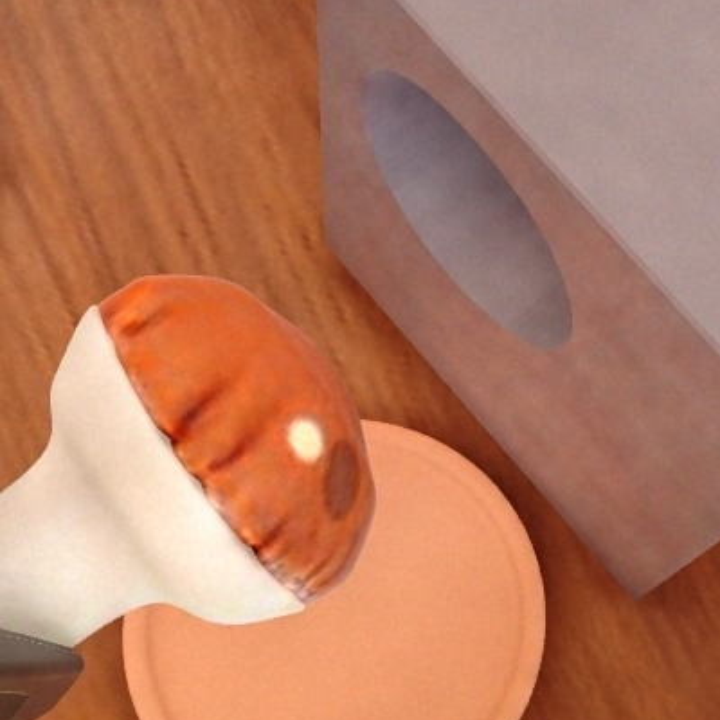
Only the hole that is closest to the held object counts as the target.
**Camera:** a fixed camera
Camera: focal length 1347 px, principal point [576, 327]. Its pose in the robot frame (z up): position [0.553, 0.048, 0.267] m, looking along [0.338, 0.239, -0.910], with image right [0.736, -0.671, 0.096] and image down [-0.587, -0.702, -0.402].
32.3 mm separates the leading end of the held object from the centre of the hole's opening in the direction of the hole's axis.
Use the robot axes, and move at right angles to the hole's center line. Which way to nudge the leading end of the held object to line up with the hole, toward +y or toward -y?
+y
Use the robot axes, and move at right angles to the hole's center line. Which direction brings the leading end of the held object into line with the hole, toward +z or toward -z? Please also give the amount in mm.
5.0 mm -z
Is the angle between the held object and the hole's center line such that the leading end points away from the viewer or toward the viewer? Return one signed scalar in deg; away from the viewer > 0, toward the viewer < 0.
-3.1
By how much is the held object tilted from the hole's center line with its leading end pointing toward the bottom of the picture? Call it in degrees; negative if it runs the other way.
3.7
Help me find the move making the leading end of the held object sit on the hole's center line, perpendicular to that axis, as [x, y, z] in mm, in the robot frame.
[0.0, 9.6, -5.0]
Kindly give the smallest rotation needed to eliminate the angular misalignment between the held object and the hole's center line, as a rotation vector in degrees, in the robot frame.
[0, 2, 5]
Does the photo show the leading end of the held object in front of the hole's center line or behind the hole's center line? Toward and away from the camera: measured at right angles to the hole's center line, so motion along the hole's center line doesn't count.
in front
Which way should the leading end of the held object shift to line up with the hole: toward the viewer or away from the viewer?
away
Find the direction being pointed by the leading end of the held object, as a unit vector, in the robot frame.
[1.00, -0.08, 0.03]
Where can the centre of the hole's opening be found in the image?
[462, 215]
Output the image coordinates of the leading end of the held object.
[332, 373]
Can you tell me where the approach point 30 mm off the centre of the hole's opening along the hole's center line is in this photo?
[306, 329]
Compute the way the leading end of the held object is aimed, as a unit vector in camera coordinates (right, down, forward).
[0.79, -0.54, 0.29]
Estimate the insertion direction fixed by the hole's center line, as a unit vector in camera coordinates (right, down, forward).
[0.74, -0.59, 0.34]
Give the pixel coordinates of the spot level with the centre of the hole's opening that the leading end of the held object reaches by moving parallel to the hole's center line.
[505, 243]
